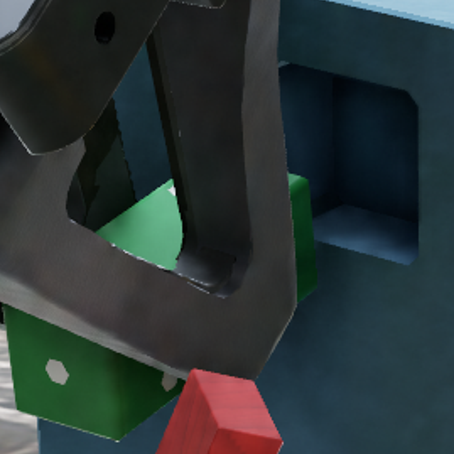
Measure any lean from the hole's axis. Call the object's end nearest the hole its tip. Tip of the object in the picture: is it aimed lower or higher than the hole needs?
higher
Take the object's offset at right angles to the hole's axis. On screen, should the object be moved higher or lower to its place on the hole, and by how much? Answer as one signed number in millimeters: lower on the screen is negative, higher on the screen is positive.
+1.9 mm
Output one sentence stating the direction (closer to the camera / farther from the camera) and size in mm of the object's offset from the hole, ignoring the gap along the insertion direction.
The object is 11.4 mm farther from the camera.
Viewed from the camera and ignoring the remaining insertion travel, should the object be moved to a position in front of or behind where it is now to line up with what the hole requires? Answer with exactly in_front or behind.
in_front
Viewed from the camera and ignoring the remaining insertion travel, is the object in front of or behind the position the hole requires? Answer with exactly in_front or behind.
behind
